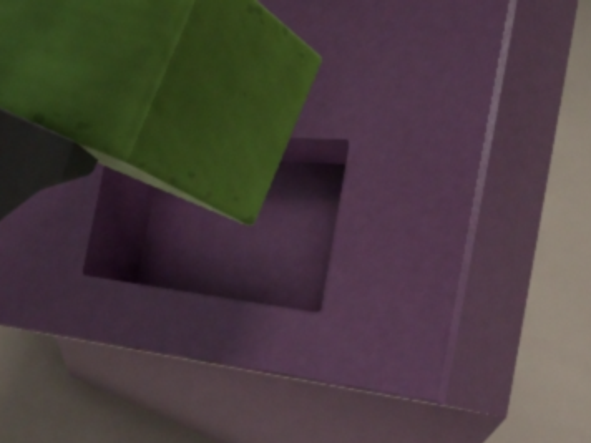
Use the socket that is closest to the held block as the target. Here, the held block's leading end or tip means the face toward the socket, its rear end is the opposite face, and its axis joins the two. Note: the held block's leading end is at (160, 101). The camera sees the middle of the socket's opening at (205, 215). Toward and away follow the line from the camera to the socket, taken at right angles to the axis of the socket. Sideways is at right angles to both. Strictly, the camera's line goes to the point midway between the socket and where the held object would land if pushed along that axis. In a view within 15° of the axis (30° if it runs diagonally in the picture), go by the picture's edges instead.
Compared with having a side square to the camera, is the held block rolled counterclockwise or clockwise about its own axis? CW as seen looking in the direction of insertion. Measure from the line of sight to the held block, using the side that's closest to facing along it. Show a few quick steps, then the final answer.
Across its leading end, its midline runs from (126, 178) to (194, 25)
Square to the camera, that would run from (117, 173) to (203, 29)
So it's rolled about 10° counterclockwise
So: Counterclockwise
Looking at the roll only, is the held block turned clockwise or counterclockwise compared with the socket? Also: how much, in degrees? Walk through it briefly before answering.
Across its leading end, its midline runs from (126, 178) to (194, 25)
Matched to the socket, that would run from (139, 181) to (180, 24)
So it's rolled about 13° clockwise
So: Clockwise, 13°
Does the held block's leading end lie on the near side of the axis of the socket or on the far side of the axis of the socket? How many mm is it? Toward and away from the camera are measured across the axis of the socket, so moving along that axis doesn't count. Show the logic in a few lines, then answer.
Leading end at (160, 101), socket at (205, 215)
Gap along the axis ≈ 35.2 mm
Pushed straight in, it lands at (283, 166)
Its miss has a component of 51.2 px to the near side
Scale that way ≈ 3.69 px/mm
Offset = 51.2 / 3.69 = 13.9 mm
So: Near side, 13.9 mm
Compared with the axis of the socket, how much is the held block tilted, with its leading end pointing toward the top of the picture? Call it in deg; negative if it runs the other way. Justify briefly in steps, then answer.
Leading end at (160, 101)
20 mm back along its center line: (69, 45)
If it were straight, that would be at (66, 52)
The difference has a component of 8.2 px toward the top of the picture
At about 6.69 px/mm, that's 8.2 / 6.69 = 1.2 mm
Its rear end leans asin(1.2 / 20) = 3° that way, so its leading end points toward the bottom of the picture
So: -3
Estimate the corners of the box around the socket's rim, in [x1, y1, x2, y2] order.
[79, 134, 353, 312]
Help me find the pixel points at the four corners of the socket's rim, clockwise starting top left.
(111, 134), (353, 139), (320, 312), (79, 280)
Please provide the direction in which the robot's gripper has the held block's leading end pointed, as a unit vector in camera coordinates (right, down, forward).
[0.45, 0.23, 0.86]
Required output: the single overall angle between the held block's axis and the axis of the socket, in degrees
4°
